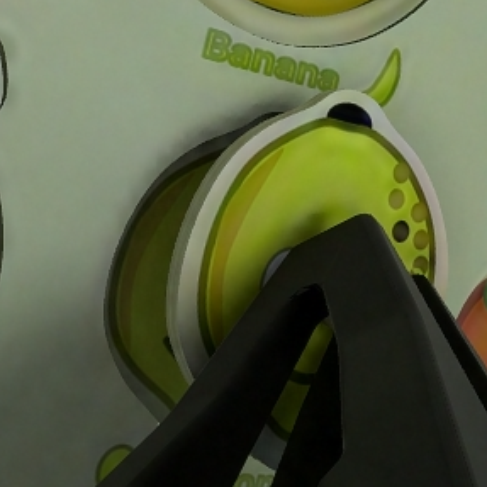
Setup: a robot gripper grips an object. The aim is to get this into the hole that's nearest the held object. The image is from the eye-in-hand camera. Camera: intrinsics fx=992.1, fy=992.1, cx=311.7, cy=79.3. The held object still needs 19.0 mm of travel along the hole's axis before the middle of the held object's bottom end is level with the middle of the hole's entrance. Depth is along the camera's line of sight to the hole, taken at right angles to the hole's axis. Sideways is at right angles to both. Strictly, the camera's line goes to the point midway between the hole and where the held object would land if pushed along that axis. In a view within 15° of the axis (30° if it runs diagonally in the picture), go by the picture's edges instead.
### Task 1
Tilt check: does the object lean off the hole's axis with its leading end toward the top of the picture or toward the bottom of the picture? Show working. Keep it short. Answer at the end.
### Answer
Leading end at (311, 276)
10 mm back along its center line: (348, 286)
If it were straight, that would be at (345, 292)
The difference has a component of 6.7 px toward the top of the picture
At about 6.92 px/mm, that's 6.7 / 6.92 = 1.0 mm
Its rear end leans asin(1.0 / 10) = 6° that way, so its leading end points toward the bottom of the picture
Final answer: Down
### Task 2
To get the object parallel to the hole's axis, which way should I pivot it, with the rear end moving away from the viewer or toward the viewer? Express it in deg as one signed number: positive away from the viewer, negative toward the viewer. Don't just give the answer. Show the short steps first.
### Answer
If it were straight, the object would be seen about 33° from end-on
It's seen about 34° from end-on
Its rear end leans 34 - 33 = 1° away from the viewer, so its leading end points toward the viewer
Final answer: -1
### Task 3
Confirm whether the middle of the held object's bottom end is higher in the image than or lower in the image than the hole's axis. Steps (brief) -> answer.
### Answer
Leading end at (311, 276), hole at (247, 283)
Gap along the axis ≈ 19.0 mm
Pushed straight in, it lands at (257, 251)
Its miss has a component of 33.3 px toward the top of the picture
Scale that way ≈ 5.94 px/mm
Offset = 33.3 / 5.94 = 5.6 mm
Final answer: Higher
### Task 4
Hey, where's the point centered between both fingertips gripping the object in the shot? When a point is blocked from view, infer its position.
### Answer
(362, 265)
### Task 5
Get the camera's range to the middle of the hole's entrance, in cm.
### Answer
17.4 cm
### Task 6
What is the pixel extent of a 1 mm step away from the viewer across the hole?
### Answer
5.1
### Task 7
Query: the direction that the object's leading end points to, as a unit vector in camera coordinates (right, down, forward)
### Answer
[-0.55, 0.02, 0.84]
